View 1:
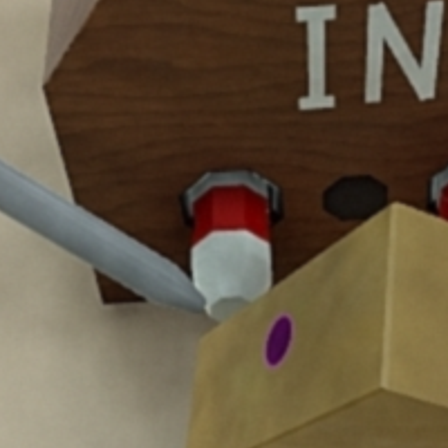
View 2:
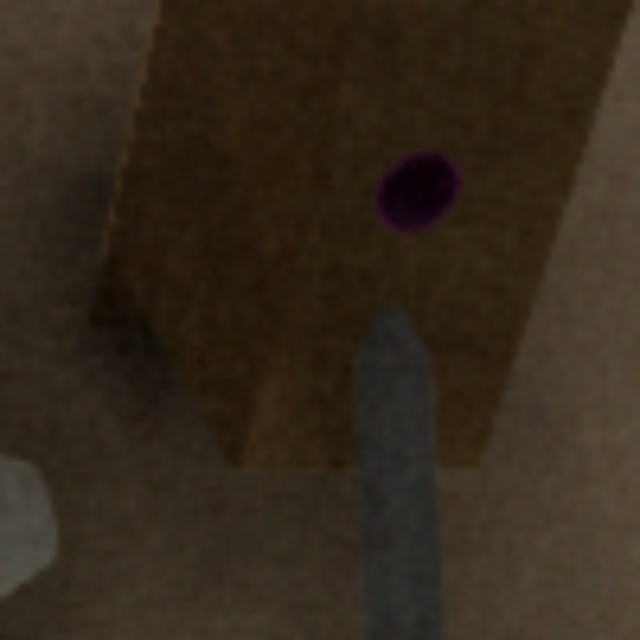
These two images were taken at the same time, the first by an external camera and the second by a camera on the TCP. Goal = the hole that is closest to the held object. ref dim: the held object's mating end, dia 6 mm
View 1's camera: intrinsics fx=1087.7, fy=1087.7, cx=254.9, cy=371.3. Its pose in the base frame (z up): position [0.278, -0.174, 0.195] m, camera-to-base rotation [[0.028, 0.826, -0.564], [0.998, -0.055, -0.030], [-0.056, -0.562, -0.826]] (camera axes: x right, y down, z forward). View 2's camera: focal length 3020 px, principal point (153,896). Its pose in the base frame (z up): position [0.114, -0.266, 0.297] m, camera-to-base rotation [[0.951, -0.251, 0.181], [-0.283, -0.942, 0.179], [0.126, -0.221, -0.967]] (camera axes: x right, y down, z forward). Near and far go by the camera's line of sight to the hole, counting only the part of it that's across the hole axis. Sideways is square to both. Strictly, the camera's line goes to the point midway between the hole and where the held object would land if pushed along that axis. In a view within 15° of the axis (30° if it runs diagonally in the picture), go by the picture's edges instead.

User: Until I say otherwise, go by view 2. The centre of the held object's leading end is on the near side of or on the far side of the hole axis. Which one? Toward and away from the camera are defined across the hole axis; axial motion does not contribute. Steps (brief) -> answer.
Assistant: View 2: leading end at (390,316), hole at (418,192)
View 1: leading end at (203,307), hole at (278,340)
Let g be the gap along the axis, d the offset away from view 2's camera, and s the offset to the right in view 2
s ≈ -7.2 mm
In view 2 it looks 6.6 mm out along the axis: 0.64 g + 0.77 d + 0.02 s = 6.6
In view 1 it looks 11.1 mm out along the axis: 0.91 g + 0.15 d - 0.39 s = 11.1
Solving: g = 8.9 mm, d = 1.4 mm
Answer: far side

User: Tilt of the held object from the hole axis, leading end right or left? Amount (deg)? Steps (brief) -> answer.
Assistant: Leading end at (390,316)
30 mm back along its center line: (401,568)
If it were straight, that would be at (538,545)
The difference has a component of 125.7 px left
At about 13.9 px/mm, that's 125.7 / 13.9 = 9.0 mm
Its tail end leans asin(9.0 / 30) = 17° that way, so its leading end points right
Answer: 17° right
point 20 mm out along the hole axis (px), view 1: (141,299)
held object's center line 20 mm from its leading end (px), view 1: (75,230)
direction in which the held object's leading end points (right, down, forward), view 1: [0.85, 0.50, 0.19]
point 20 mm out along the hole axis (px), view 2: (513,331)
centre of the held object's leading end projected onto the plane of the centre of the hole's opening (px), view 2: (351,255)
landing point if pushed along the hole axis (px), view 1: (260,324)

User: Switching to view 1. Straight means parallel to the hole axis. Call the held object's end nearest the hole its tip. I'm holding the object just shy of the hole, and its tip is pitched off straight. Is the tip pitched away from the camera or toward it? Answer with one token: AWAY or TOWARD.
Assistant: TOWARD

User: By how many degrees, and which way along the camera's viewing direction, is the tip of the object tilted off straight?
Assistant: 14° toward the camera
